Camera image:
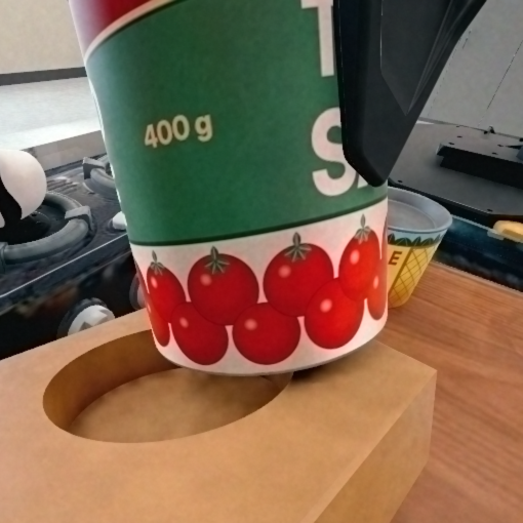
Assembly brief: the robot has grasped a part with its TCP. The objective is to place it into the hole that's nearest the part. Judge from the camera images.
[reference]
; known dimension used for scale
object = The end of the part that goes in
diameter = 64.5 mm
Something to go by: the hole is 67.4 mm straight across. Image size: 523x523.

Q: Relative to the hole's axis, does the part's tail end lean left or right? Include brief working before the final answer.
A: Leading end at (263, 319)
50 mm back along its center line: (239, 130)
If it were straight, that would be at (249, 129)
The difference has a component of 11.3 px left
At about 4.12 px/mm, that's 11.3 / 4.12 = 2.7 mm
Its tail end leans asin(2.7 / 50) = 3° that way, so its leading end points right
Final answer: Left
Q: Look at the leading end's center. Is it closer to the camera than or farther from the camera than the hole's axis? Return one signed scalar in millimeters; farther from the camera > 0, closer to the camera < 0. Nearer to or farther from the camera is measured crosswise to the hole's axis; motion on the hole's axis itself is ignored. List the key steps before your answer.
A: Leading end at (263, 319), hole at (169, 365)
Gap along the axis ≈ 6.5 mm
Pushed straight in, it lands at (264, 339)
Its miss has a component of 14.3 px farther from the camera
Scale that way ≈ 1.41 px/mm
Offset = 14.3 / 1.41 = 10.1 mm
Final answer: +10.1
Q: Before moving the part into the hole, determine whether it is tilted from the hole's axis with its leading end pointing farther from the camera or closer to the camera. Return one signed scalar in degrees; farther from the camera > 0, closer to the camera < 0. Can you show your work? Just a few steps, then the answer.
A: If it were straight, the part would be seen about 70° from end-on
It's seen about 68° from end-on
Its tail end leans 70 - 68 = 2° closer to the camera, so its leading end points farther from the camera
Final answer: +2
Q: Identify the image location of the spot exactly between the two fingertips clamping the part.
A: (236, 187)
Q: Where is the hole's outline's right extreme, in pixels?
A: (291, 351)
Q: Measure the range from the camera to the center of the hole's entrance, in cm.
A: 10.4 cm
